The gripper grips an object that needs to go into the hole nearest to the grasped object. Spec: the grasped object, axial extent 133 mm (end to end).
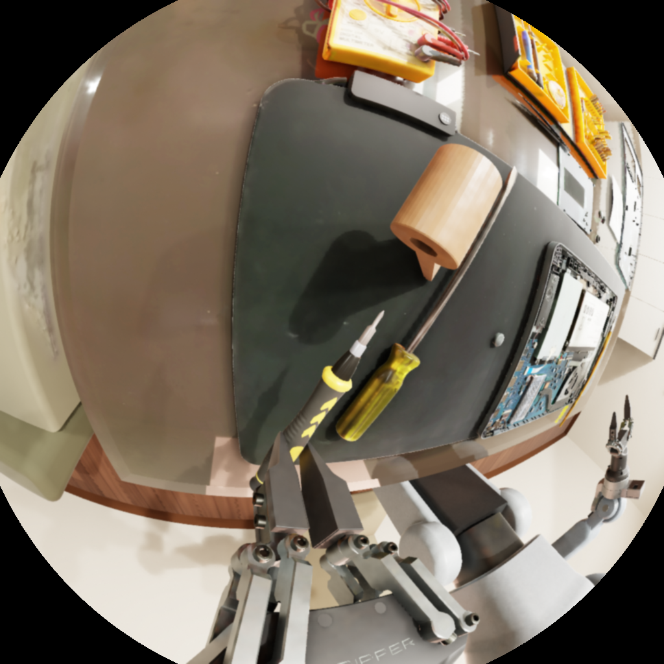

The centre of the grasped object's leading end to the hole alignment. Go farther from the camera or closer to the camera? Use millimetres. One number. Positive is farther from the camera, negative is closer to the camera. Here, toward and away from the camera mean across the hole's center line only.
1.8
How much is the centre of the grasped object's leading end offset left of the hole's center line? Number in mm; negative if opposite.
-0.1
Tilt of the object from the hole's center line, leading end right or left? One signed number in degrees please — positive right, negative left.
0.6
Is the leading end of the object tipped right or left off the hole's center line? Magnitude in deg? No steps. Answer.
Right, 0.6°
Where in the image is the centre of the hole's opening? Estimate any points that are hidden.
(423, 247)
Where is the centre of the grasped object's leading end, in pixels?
(383, 310)
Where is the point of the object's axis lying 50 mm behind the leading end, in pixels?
(321, 401)
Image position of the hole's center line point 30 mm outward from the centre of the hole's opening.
(385, 307)
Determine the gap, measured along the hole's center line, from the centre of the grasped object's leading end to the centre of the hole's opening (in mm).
31.4 mm
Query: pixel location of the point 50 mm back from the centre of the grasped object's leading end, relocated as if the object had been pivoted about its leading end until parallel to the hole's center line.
(321, 402)
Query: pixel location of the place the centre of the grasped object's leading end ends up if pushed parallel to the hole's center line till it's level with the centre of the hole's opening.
(424, 246)
